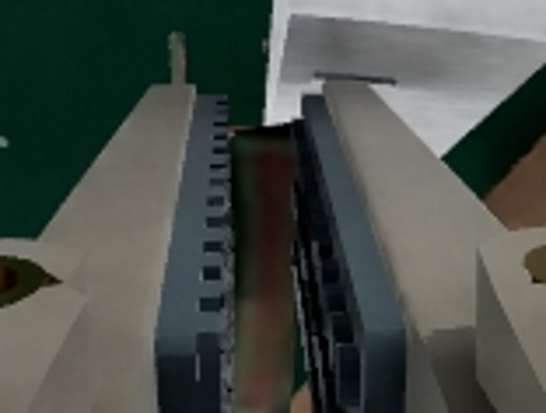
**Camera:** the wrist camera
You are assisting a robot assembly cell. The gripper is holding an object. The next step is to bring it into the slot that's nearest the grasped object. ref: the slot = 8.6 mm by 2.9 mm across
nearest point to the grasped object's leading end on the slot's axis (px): [351, 131]
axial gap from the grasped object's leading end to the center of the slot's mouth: 5.6 mm
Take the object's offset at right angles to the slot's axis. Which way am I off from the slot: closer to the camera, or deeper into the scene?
Closer to the camera.
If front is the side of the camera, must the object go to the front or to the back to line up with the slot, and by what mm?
To the back, 2.8 mm.
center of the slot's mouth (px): [355, 78]
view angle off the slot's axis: 75°
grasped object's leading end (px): [274, 120]
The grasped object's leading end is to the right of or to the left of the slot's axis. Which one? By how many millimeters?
7.8 mm left
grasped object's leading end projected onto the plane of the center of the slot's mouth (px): [278, 66]
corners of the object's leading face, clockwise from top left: [233, 116], [311, 118], [315, 123], [239, 121]
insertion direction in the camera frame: [0.07, -1.00, -0.03]
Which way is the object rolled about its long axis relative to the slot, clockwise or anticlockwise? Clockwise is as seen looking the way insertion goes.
anticlockwise
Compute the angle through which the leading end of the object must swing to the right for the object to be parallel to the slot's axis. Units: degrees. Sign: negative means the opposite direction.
0
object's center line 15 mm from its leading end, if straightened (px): [263, 269]
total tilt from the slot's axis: 1°
